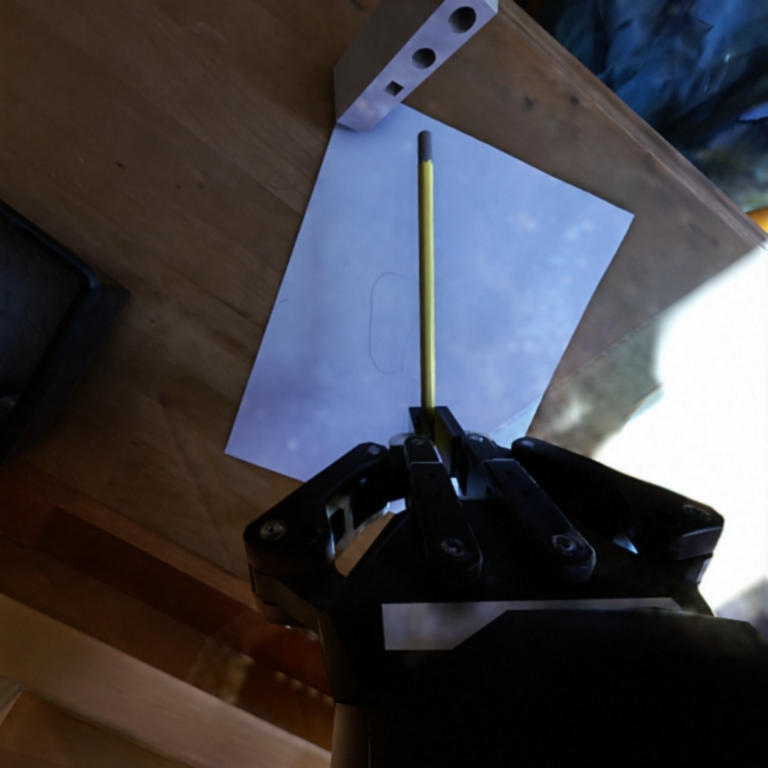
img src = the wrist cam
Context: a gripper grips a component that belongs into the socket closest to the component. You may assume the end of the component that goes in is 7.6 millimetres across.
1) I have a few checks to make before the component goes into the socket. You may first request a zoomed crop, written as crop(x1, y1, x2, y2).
crop(310, 0, 510, 200)
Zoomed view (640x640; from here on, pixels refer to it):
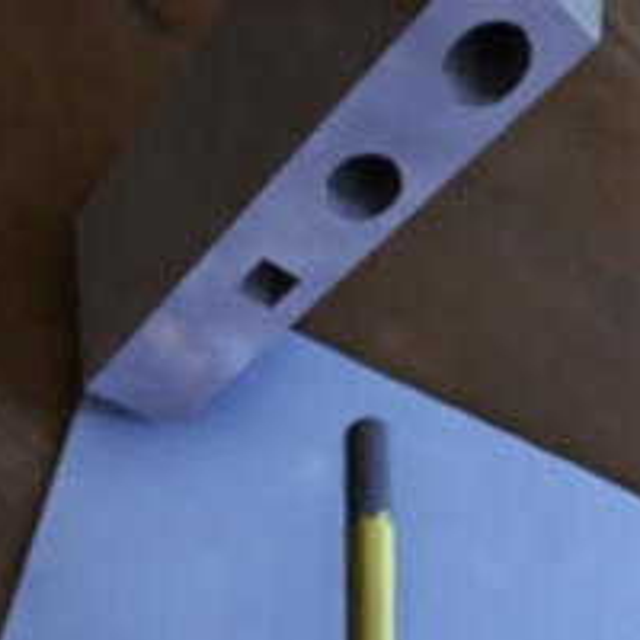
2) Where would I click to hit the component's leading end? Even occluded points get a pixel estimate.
(367, 430)
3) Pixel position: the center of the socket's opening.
(363, 188)
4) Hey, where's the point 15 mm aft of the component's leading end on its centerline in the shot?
(368, 530)
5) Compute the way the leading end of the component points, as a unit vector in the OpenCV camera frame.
[-0.02, -1.00, -0.08]
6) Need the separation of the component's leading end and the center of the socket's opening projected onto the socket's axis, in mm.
34.8 mm
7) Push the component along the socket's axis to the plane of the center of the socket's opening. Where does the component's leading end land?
(365, 173)
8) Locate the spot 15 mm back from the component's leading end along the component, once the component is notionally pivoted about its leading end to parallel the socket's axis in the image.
(367, 535)
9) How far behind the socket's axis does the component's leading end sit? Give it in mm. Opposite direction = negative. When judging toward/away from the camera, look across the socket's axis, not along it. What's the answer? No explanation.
-2.7
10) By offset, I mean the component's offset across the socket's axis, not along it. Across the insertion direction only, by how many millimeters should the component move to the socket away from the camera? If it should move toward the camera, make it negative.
+2.7 mm
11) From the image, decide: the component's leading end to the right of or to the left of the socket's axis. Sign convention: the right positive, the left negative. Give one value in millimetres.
+0.3
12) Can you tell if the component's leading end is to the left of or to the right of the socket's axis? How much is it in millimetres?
Right, 0.3 mm
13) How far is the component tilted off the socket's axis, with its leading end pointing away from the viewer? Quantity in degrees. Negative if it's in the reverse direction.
+5.2
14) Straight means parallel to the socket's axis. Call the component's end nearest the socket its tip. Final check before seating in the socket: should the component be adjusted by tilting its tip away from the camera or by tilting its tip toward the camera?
It should be adjusted by tilting its tip 5.2° toward the camera.
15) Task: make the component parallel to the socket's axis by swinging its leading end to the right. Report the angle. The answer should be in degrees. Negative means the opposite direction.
+0.3
